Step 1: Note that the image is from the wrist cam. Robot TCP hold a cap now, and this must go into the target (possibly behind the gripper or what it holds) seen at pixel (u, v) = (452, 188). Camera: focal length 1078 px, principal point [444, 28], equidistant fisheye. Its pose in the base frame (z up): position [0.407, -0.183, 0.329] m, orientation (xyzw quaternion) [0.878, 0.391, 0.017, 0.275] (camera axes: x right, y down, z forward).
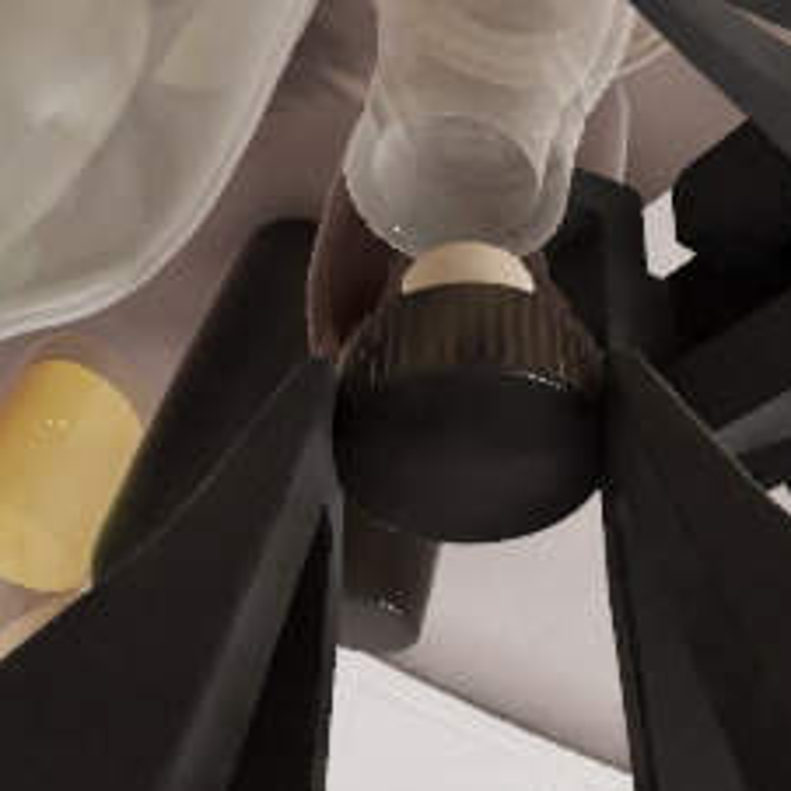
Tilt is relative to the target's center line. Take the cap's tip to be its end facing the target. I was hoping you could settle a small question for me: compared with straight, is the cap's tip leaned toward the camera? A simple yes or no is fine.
No

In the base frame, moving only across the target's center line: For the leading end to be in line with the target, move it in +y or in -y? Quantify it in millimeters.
-y, 4 mm

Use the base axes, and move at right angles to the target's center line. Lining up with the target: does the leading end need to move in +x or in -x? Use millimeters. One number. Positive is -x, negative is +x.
3

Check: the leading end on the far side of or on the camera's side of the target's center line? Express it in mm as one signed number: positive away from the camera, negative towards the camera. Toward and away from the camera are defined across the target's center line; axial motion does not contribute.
-2

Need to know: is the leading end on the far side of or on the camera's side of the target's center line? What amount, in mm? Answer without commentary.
Camera's side, 2 mm

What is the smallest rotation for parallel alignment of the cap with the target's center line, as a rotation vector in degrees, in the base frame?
[10, -5, 0]

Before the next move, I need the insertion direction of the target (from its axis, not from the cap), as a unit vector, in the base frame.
[0.00, 0.00, -1.00]

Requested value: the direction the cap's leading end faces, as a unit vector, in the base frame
[-0.08, -0.18, -0.98]
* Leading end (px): [467, 288]
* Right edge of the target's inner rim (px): [537, 210]
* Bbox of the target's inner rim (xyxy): [368, 116, 539, 253]
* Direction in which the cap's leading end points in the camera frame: [0.00, -0.44, 0.90]
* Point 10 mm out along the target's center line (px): [438, 237]
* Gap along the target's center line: 19 mm
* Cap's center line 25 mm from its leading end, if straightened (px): [424, 456]
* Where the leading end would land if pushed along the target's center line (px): [492, 187]
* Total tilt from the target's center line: 11°
